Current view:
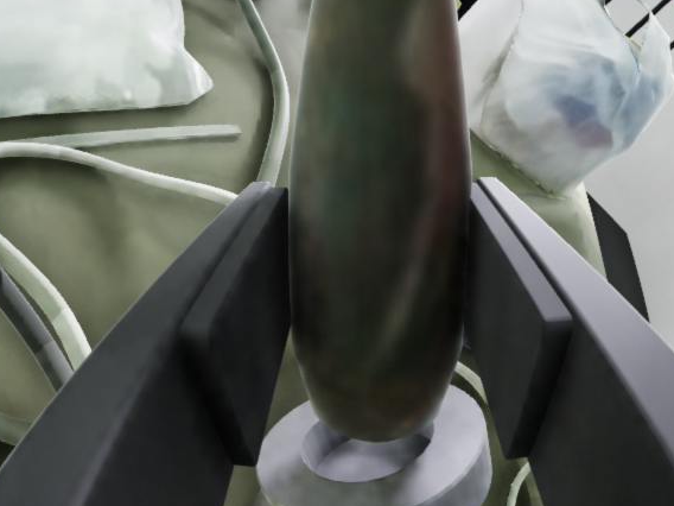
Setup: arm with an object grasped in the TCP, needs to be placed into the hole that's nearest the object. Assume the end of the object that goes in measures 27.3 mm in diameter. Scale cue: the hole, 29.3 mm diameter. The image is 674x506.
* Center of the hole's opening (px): [366, 435]
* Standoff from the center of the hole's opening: 3 mm

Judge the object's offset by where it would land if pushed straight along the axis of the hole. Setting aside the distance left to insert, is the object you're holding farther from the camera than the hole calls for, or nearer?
Nearer
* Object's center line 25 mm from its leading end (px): [377, 323]
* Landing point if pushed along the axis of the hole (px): [378, 434]
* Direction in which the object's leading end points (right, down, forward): [-0.03, 0.99, 0.14]
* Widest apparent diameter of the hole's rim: 136 px
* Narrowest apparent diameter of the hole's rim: 79 px
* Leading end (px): [375, 426]

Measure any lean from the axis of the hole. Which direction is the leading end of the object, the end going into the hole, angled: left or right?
left
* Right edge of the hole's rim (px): [431, 415]

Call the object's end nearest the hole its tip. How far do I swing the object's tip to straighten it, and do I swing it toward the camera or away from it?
6°, toward the camera
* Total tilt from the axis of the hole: 14 deg
